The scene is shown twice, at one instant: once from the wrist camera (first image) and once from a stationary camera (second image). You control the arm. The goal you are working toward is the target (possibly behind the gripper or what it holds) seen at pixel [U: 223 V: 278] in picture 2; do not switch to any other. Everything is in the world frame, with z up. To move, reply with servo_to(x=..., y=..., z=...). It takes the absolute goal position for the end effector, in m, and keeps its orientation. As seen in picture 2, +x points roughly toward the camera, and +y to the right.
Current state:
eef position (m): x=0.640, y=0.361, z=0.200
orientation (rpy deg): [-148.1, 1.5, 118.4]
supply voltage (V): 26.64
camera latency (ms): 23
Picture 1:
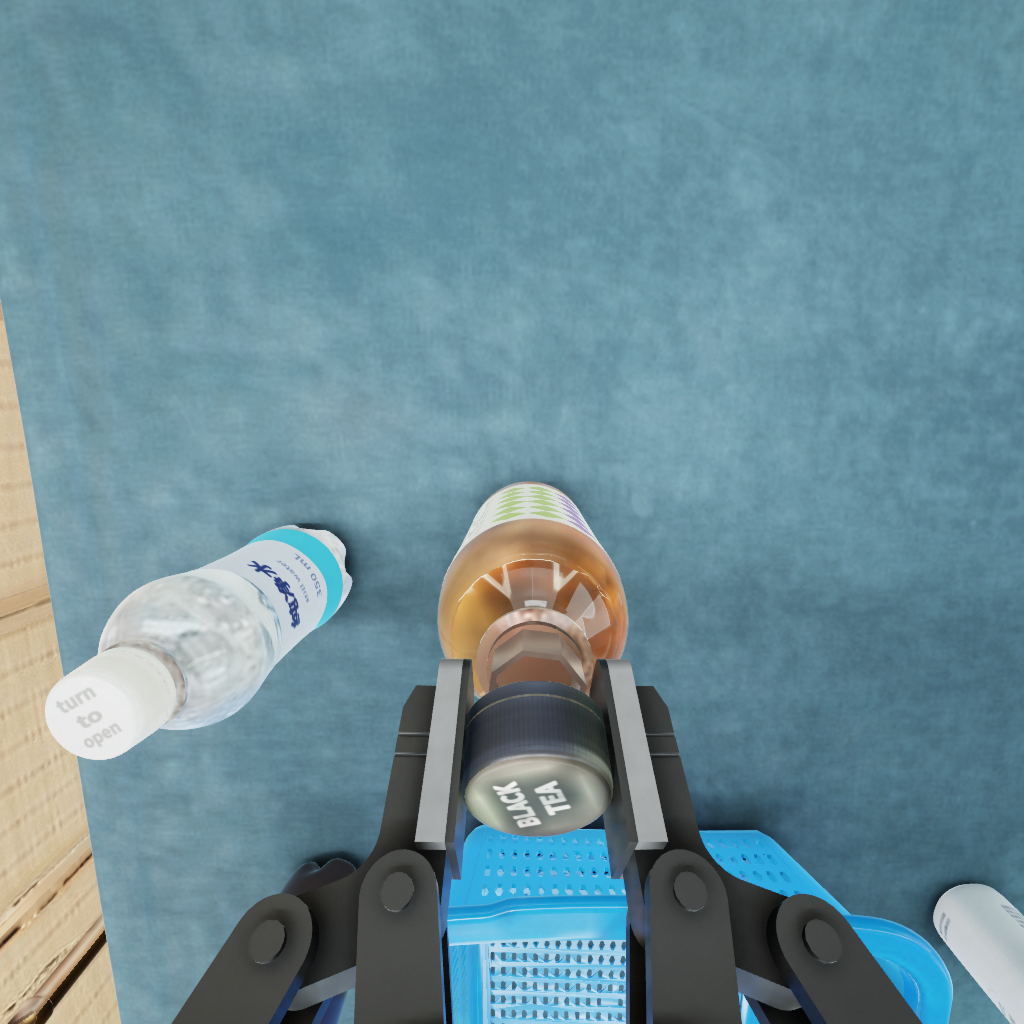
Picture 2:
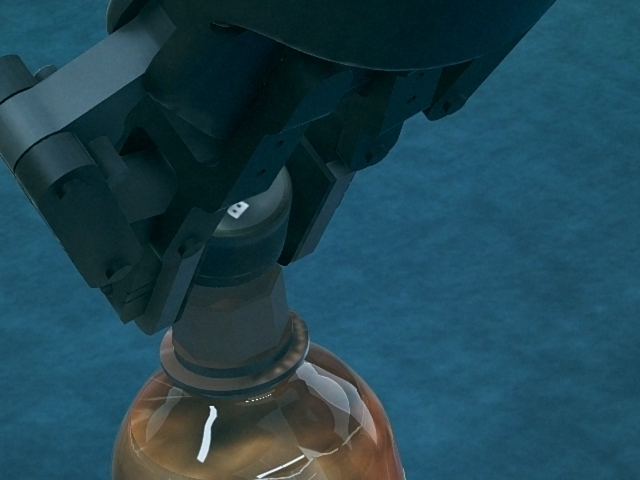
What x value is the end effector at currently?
0.640 m
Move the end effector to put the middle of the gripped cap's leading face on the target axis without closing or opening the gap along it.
servo_to(x=0.640, y=0.362, z=0.200)
